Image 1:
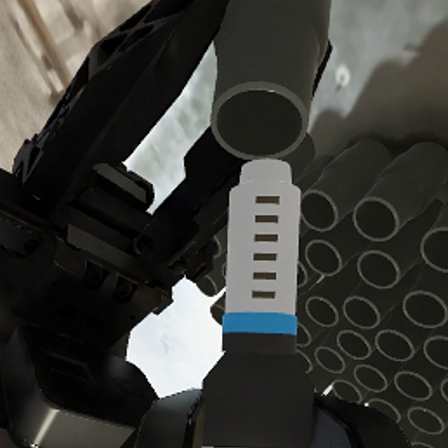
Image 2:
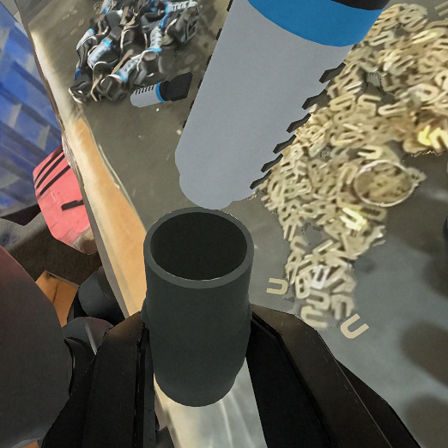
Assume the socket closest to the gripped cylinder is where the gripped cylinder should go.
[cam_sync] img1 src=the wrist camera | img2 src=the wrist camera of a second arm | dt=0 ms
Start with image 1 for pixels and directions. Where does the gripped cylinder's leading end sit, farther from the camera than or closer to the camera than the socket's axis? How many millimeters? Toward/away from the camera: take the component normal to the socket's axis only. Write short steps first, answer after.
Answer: Image 1: leading end at (266, 168), socket at (258, 127)
Image 2: leading end at (206, 186), socket at (198, 241)
Let g be the gap along the axis, d the offset away from image 1's camera, and s the offset to the right in image 1
s ≈ 2.7 mm
In image 1 it looks 7.3 mm out along the axis: 0.71 g + 0.71 d - 0.01 s = 7.3
In image 2 it looks 9.4 mm out along the axis: 0.71 g - 0.45 d + 0.54 s = 9.4
Solving: g = 10.8 mm, d = -0.5 mm
Answer: 0.5 mm closer
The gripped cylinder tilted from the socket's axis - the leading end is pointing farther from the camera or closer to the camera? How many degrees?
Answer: 20° closer
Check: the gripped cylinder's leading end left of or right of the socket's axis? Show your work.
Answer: Leading end at (266, 168), socket at (258, 127)
Gap along the axis ≈ 10.9 mm
Pushed straight in, it lands at (271, 126)
Its miss has a component of 12.7 px right
Scale that way ≈ 4.71 px/mm
Offset = 12.7 / 4.71 = 2.7 mm
Answer: Right
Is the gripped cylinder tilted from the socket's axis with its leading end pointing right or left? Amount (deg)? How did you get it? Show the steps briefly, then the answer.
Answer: Leading end at (266, 168)
50 mm back along its center line: (256, 410)
If it were straight, that would be at (236, 402)
The difference has a component of 23.2 px right
At about 5.21 px/mm, that's 23.2 / 5.21 = 4.5 mm
Its rear end leans asin(4.5 / 50) = 5° that way, so its leading end points left
Answer: 5° left
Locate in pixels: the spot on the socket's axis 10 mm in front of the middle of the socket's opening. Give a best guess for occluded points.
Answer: (253, 165)
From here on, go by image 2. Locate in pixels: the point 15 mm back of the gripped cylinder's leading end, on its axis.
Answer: (243, 116)
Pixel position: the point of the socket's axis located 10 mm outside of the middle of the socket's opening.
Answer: (199, 199)
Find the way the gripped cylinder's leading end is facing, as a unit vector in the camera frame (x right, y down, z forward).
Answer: [-0.28, 0.55, 0.79]
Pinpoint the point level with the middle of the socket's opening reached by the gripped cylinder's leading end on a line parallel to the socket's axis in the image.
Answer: (205, 232)
